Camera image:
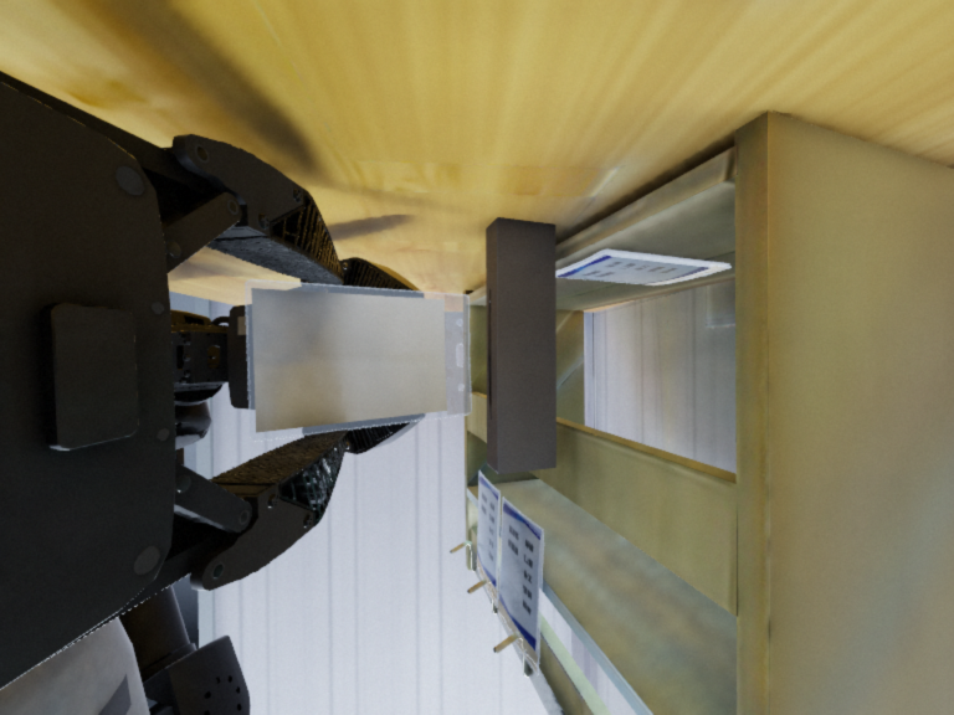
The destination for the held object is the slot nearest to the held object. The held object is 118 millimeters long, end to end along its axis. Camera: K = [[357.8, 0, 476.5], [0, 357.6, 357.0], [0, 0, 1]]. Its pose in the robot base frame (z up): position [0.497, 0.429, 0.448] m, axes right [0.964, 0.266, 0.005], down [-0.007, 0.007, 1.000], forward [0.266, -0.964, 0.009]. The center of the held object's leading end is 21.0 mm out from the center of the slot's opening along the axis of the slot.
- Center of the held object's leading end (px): (470, 354)
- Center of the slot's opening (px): (489, 354)
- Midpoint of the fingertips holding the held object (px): (345, 356)
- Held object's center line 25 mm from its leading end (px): (433, 355)
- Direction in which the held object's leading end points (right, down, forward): [0.86, -0.03, 0.51]
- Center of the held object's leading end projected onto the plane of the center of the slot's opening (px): (501, 354)
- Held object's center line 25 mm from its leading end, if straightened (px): (431, 354)

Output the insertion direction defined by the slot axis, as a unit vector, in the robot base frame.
[1.00, -0.06, 0.00]

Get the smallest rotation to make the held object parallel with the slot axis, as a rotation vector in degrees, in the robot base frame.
[0, -1, 12]

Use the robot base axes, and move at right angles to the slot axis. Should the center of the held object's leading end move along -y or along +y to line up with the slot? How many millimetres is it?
Can't tell exactly from this view: somewhere between 30.0 mm -y and 19.0 mm -y. I'd look again from closer, or from another side.

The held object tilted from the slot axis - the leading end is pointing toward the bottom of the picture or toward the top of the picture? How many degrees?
1.1° up

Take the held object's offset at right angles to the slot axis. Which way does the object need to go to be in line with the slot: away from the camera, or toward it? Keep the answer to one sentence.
It needs to go away from the camera.

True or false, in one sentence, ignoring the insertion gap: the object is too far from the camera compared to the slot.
False, it is not too far from the camera.

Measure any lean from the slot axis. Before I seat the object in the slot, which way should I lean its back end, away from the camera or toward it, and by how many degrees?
Away from the camera, by 12.4 degrees.
